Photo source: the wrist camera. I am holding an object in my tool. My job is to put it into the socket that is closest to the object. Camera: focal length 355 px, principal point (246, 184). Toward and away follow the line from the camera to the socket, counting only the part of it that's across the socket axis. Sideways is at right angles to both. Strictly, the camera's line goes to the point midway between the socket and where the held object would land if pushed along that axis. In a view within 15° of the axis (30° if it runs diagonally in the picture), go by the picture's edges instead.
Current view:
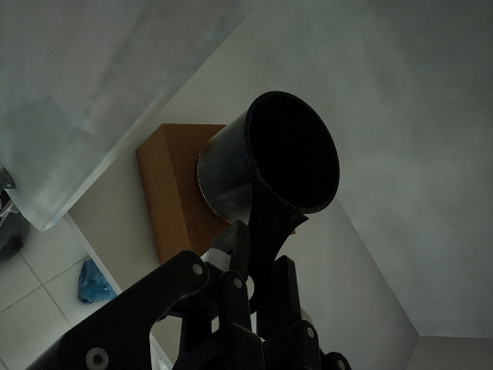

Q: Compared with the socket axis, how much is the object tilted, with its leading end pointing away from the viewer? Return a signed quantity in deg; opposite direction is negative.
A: 0
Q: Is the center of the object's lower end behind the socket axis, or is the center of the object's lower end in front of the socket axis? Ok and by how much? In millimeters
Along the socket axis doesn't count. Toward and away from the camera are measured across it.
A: 15.7 mm in front
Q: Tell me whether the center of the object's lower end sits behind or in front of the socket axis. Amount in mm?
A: 15.7 mm in front
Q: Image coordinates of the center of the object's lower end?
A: (238, 179)
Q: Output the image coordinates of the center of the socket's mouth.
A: (234, 183)
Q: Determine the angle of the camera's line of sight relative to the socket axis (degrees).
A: 40
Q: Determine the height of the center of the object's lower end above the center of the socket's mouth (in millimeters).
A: 25.4
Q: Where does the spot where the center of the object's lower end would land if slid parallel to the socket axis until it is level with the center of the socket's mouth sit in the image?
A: (219, 189)
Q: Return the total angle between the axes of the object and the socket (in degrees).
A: 0
